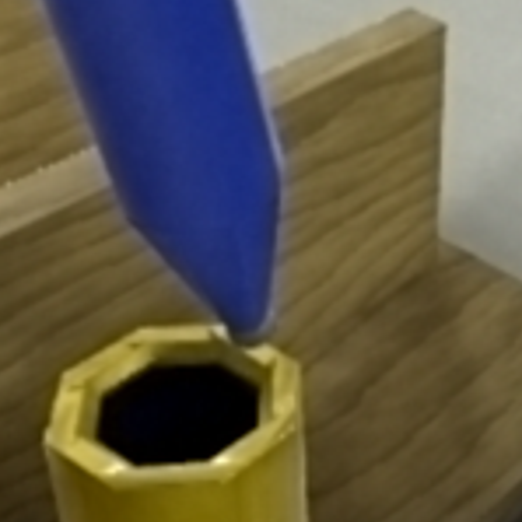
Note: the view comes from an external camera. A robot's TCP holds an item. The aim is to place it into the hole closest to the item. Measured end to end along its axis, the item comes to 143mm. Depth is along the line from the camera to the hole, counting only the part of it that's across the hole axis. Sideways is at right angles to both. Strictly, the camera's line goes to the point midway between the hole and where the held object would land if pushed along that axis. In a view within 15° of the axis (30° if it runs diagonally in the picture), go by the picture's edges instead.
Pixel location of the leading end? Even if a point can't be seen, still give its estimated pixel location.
(256,343)

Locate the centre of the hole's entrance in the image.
(178,400)

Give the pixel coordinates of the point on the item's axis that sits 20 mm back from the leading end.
(185,124)

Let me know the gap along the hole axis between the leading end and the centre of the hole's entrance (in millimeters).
4.1 mm

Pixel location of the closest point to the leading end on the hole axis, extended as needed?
(174,360)

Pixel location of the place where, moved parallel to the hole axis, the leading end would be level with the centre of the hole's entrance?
(258,382)

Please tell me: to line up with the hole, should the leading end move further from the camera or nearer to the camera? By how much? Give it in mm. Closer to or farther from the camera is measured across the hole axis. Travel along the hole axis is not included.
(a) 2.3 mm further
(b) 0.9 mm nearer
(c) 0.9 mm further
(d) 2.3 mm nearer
b

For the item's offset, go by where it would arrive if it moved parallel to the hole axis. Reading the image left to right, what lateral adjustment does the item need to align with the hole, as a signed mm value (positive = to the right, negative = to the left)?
-5.7 mm

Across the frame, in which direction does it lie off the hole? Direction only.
right

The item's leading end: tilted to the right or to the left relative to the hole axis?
Right

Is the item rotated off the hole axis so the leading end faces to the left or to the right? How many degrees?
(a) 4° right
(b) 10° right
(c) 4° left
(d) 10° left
b
